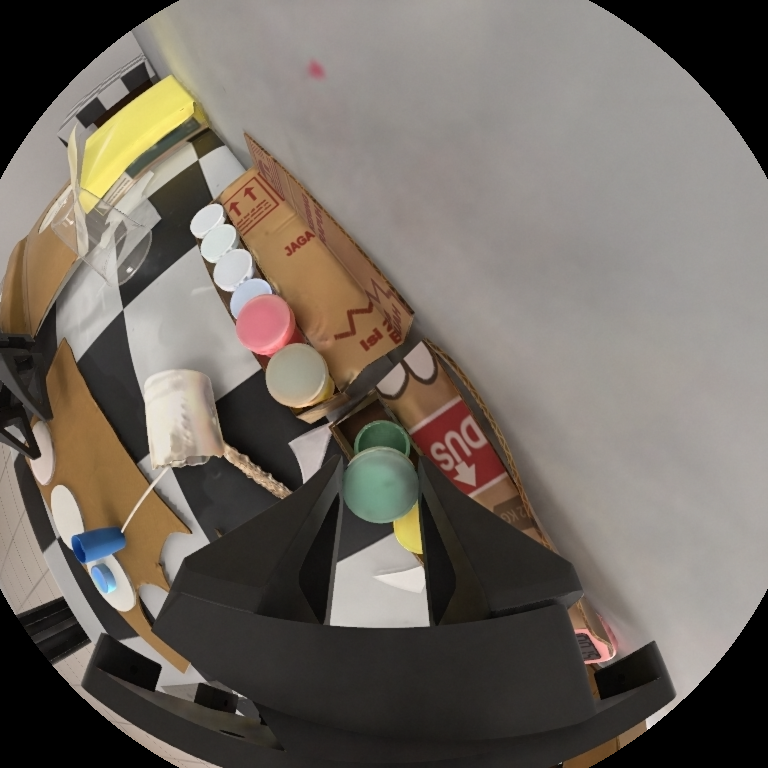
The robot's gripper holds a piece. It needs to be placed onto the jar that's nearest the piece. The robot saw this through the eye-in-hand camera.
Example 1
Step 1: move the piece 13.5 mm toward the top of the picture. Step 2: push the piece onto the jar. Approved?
No. Swing the piece's back end 6 deg toward the top of the picture, pivoting on its leading end. Then make that move, and guide it straight on.
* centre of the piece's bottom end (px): (380, 482)
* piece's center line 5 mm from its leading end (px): (380, 485)
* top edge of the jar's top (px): (382, 420)
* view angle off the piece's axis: 16 deg
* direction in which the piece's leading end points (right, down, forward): [0.00, 0.04, 1.00]
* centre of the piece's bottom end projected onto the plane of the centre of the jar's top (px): (381, 477)
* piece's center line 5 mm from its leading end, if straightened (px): (380, 484)
